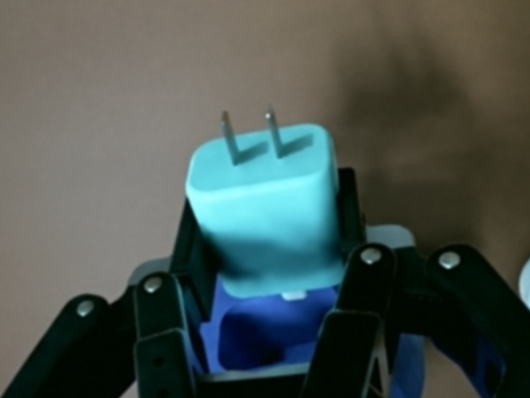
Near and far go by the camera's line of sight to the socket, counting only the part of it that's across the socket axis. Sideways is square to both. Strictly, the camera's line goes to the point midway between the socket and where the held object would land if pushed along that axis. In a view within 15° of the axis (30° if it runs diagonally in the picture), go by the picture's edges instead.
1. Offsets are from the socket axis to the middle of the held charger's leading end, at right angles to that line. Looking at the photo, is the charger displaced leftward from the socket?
No
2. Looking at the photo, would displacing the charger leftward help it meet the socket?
Yes
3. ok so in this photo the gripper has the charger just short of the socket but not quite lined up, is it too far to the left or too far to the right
too far to the right
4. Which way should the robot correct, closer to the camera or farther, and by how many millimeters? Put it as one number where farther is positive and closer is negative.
-6 mm
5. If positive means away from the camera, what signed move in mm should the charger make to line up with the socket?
-6 mm
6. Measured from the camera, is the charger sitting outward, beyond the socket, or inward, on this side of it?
Outward
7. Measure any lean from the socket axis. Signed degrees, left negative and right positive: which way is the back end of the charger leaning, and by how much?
+10.4°
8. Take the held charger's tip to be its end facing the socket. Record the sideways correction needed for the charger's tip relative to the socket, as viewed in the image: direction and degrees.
Right, 10.4°
